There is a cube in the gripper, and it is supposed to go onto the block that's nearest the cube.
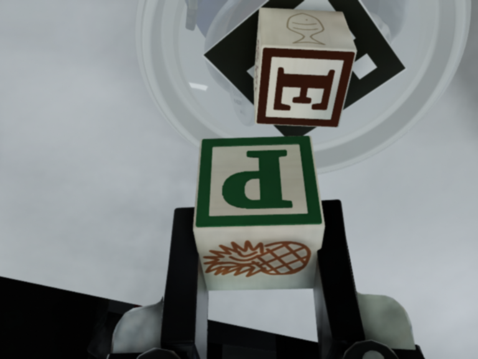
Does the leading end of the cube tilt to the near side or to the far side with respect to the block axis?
Near side
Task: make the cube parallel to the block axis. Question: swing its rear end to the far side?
No
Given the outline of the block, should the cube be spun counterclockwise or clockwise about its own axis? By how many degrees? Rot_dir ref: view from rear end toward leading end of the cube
5° clockwise
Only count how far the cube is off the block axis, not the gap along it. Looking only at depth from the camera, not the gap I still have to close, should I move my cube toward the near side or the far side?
Toward the near side.
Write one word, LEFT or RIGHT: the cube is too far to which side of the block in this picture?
LEFT
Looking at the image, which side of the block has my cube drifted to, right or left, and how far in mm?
Left, 16.4 mm
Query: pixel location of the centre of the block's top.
(302, 90)
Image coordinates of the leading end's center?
(256, 172)
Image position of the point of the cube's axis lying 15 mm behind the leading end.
(257, 214)
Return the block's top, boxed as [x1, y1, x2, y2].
[254, 45, 358, 129]
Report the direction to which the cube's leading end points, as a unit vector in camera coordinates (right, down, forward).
[0.00, -0.75, 0.66]
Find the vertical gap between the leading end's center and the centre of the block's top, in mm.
31.3
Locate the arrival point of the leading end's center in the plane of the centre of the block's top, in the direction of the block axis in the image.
(254, 110)
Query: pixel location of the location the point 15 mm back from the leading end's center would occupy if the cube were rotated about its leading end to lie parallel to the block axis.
(257, 211)
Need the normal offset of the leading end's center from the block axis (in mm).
17.4
